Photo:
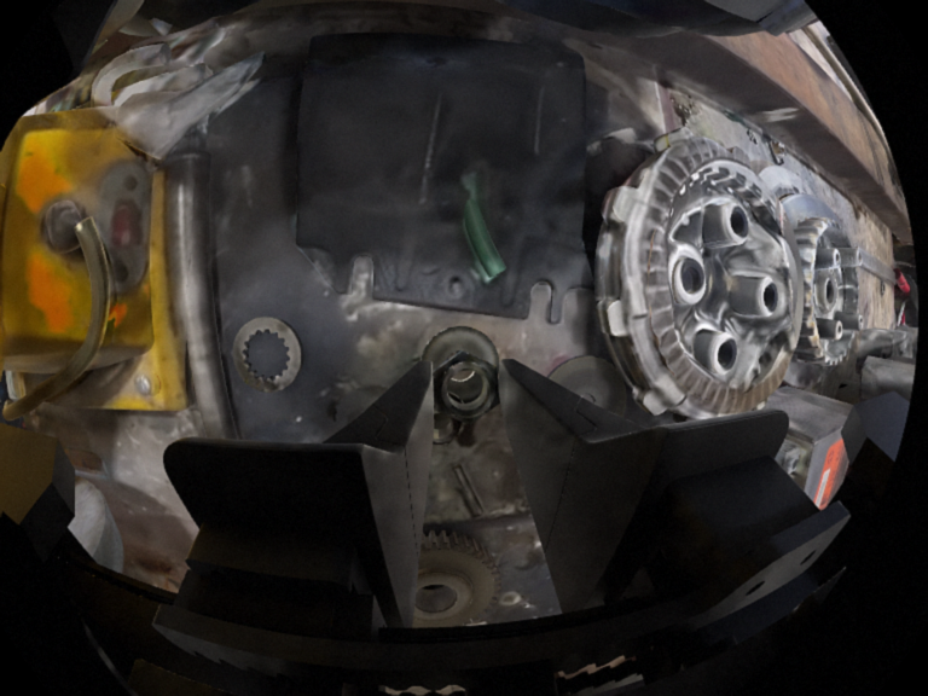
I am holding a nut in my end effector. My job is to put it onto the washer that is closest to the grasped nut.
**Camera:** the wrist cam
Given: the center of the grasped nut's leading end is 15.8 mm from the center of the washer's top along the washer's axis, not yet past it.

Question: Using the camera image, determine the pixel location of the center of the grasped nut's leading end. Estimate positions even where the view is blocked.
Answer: [464, 385]

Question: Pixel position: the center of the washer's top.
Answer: [460, 366]

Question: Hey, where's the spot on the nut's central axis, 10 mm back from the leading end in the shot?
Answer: [467, 390]

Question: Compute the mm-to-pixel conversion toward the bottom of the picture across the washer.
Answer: 2.7

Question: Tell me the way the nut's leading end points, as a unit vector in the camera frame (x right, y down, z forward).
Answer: [-0.08, -0.06, 1.00]

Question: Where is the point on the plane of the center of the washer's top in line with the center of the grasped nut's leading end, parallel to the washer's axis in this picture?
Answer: [457, 375]

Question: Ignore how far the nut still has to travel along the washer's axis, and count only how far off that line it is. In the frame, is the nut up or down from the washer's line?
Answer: It's down from the line in the frame.

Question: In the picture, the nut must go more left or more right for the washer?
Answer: More right

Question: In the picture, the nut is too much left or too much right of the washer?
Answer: Too much left

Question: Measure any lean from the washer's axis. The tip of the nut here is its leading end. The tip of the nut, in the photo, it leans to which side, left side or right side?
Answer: right
